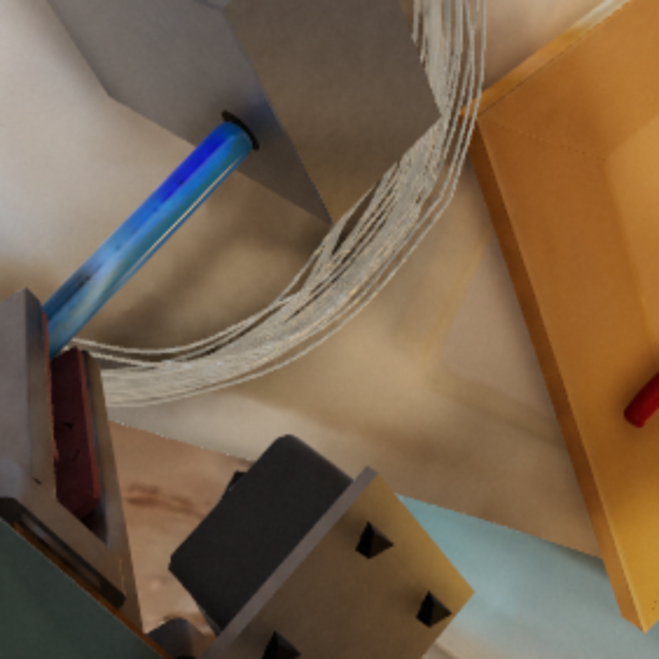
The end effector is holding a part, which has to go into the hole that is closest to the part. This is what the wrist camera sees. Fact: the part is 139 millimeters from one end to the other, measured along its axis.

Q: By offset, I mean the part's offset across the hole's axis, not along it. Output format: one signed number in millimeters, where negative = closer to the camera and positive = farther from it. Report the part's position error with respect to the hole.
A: -4.1
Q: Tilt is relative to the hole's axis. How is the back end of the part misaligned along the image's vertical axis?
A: Tilted down
